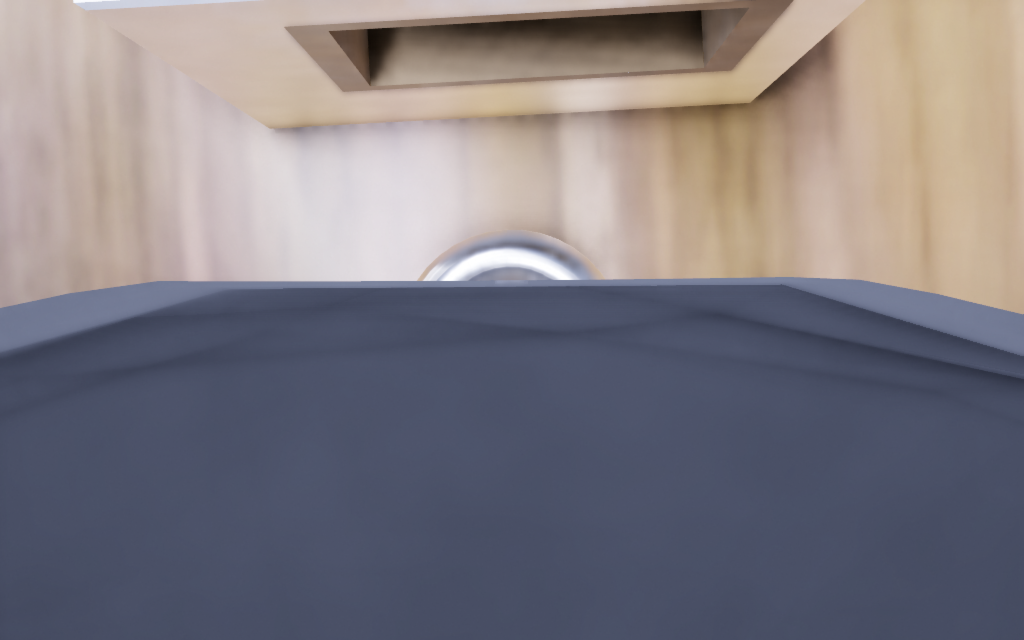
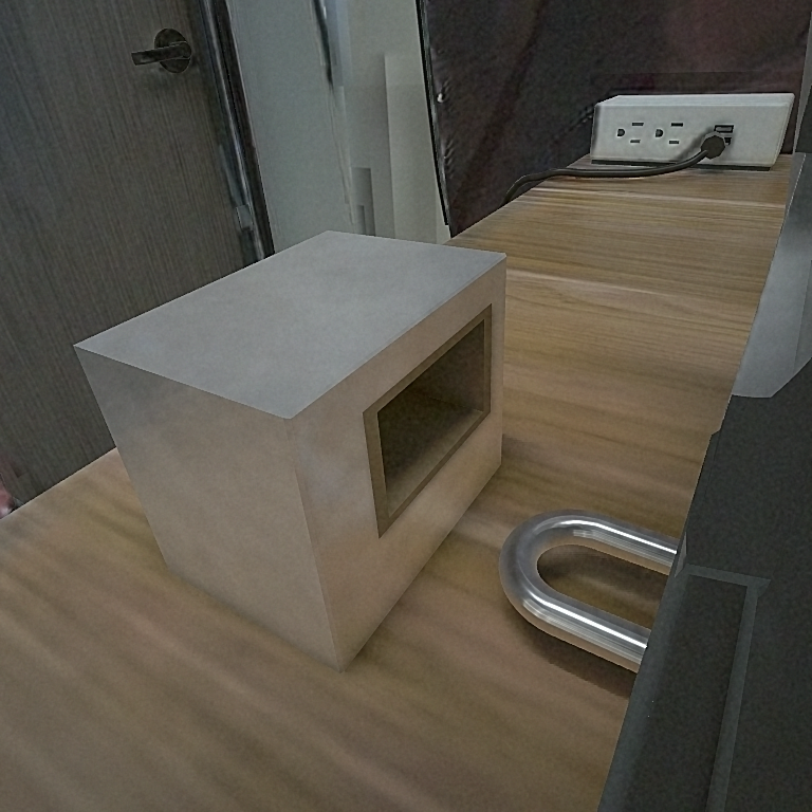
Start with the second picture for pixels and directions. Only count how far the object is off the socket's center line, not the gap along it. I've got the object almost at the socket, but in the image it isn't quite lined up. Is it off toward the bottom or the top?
bottom
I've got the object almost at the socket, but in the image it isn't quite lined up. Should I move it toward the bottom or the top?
top
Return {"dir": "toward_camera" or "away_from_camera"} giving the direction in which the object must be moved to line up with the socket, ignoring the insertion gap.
{"dir": "toward_camera"}
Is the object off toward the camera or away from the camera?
away from the camera
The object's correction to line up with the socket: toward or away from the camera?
Toward
